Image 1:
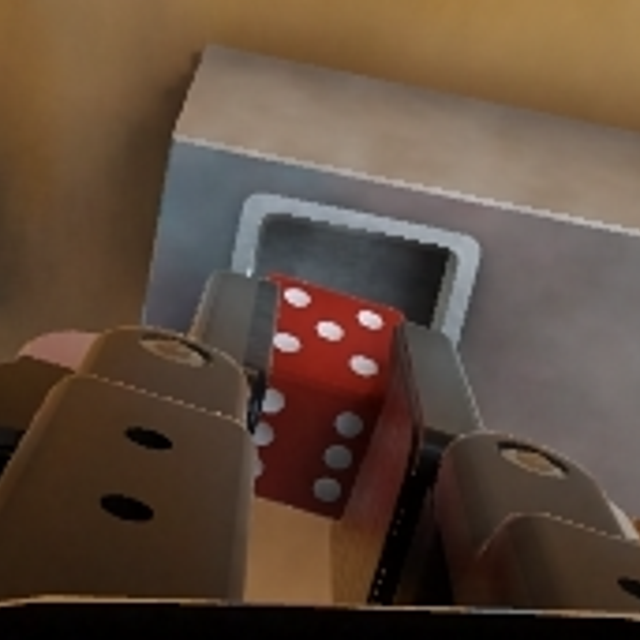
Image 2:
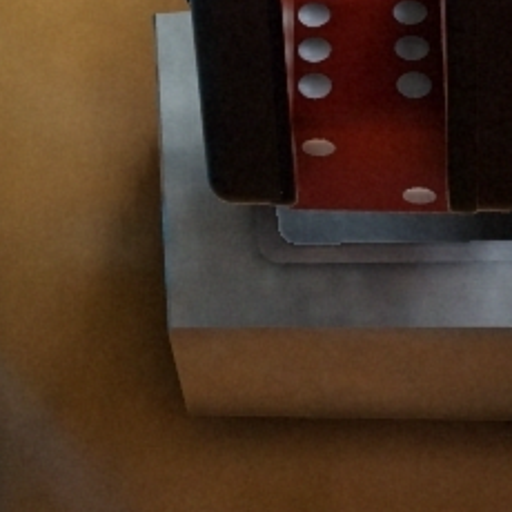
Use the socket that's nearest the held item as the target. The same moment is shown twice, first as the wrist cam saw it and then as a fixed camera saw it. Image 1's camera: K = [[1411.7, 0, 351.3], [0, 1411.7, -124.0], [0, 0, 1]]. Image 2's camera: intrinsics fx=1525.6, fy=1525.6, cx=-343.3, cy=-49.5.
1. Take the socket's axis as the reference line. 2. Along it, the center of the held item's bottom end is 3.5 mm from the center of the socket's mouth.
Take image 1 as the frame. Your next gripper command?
Tilt the held item's rear end 3.4 deg farther from the camera, pivoting on its leading end. Turn it 4.8 deg counterclockwise, as seen from its rear end. Shift the held item 0.2 cm right and 0.2 cm closer to the camera. Then push it straight in.

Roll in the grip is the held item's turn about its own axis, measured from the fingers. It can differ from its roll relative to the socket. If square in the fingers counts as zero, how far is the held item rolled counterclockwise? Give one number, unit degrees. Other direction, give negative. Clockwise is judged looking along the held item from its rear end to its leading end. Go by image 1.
1.2

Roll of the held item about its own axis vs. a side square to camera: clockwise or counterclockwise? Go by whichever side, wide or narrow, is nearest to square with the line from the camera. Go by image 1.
clockwise

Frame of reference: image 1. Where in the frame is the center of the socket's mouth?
[342, 313]

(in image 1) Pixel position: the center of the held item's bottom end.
[317, 348]

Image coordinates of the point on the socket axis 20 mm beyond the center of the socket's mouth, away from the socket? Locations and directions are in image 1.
[325, 447]

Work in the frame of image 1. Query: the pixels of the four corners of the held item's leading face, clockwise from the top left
[266, 265], [408, 308], [367, 428], [229, 386]

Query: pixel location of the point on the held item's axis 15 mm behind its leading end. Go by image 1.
[299, 442]

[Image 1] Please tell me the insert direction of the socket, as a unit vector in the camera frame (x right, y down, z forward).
[0.08, -0.33, 0.94]

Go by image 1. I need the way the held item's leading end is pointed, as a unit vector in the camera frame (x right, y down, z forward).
[0.09, -0.27, 0.96]

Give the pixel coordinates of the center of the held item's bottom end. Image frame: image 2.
[370, 145]

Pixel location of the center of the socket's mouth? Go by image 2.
[389, 140]

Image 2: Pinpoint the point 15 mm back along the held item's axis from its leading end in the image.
[362, 51]

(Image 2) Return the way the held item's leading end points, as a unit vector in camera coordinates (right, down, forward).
[0.36, 0.63, 0.69]

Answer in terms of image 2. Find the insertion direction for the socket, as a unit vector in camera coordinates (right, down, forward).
[0.34, 0.59, 0.73]

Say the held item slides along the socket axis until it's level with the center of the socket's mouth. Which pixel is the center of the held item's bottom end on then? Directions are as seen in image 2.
[370, 163]

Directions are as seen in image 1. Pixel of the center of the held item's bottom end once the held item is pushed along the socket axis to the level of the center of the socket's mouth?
[321, 327]

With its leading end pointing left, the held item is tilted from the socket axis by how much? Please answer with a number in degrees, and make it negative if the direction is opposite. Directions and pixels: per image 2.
-2.1

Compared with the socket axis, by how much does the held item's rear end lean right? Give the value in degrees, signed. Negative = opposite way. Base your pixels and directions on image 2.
-2.1
